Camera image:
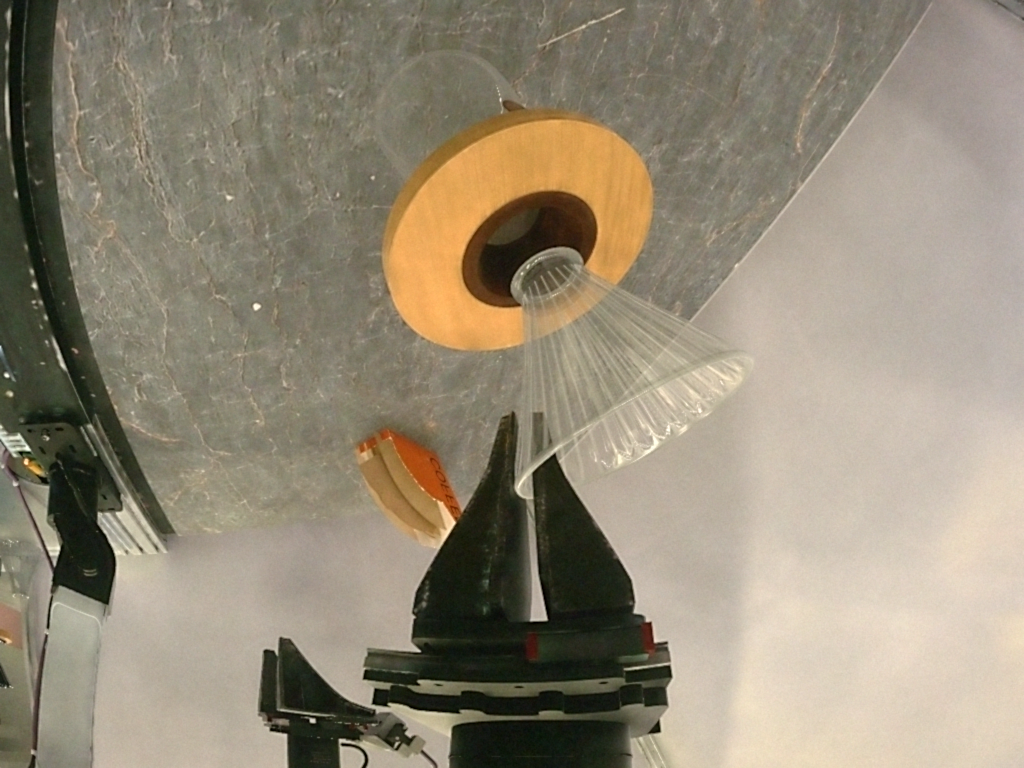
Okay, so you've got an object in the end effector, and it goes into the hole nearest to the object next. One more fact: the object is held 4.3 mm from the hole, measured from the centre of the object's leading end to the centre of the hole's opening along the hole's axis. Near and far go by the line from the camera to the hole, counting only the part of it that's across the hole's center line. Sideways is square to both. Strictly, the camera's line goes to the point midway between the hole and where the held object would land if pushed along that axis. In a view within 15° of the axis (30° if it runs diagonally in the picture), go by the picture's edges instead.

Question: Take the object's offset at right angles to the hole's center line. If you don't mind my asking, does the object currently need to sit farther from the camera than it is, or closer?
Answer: closer

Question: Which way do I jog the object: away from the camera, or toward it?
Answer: toward

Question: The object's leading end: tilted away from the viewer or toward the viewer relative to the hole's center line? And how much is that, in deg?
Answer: Toward, 4.5°

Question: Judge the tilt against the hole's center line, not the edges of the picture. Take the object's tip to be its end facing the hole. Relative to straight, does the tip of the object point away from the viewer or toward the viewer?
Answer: toward

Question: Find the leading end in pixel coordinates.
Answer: [546, 275]

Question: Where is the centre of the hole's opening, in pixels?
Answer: [533, 254]

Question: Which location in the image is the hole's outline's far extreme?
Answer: [552, 283]

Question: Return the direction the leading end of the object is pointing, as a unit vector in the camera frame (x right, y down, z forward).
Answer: [-0.39, -0.82, 0.42]

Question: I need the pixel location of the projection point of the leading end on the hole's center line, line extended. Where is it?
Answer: [537, 260]

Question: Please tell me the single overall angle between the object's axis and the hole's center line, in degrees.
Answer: 4.8°
